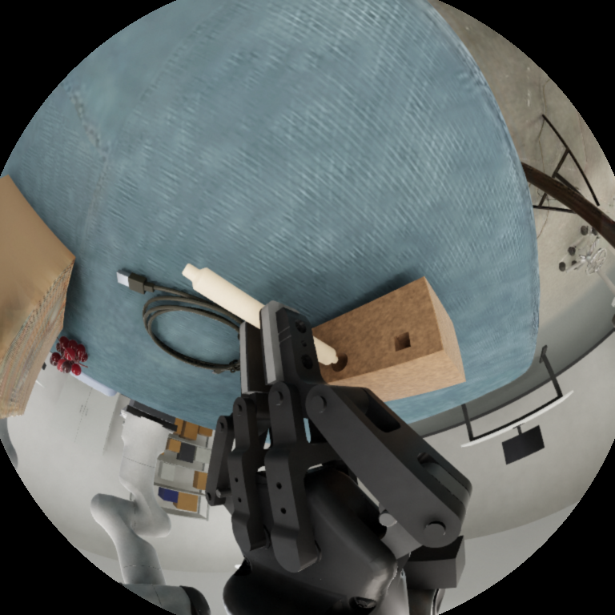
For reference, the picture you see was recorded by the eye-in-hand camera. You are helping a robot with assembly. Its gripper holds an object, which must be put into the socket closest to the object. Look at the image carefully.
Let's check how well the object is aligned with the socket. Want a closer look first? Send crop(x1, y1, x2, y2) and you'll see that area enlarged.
crop(290, 320, 390, 420)
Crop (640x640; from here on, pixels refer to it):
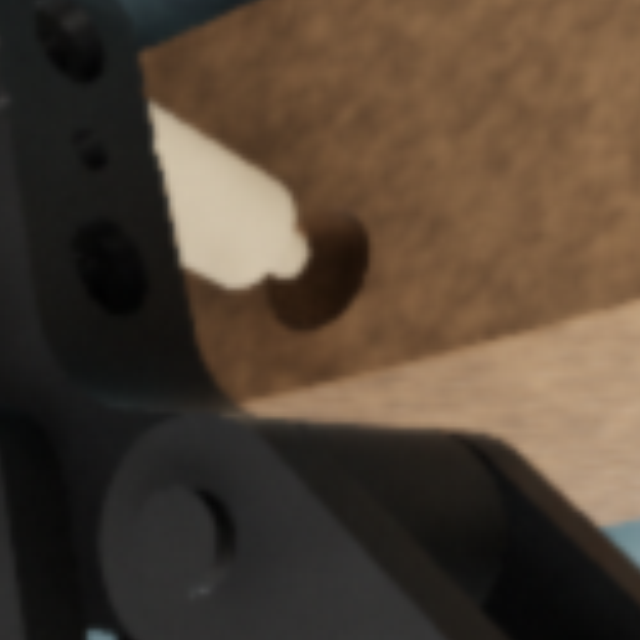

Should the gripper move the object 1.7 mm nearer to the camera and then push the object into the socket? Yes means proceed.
Yes. It's already straight, so go ahead.
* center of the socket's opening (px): (317, 269)
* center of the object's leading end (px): (294, 258)
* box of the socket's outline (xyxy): [267, 208, 369, 331]
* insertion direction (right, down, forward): [0.71, 0.49, 0.51]
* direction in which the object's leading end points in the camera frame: [0.70, 0.50, 0.51]
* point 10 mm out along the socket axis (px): (249, 232)
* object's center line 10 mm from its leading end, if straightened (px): (225, 221)
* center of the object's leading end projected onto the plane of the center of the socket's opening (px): (305, 265)
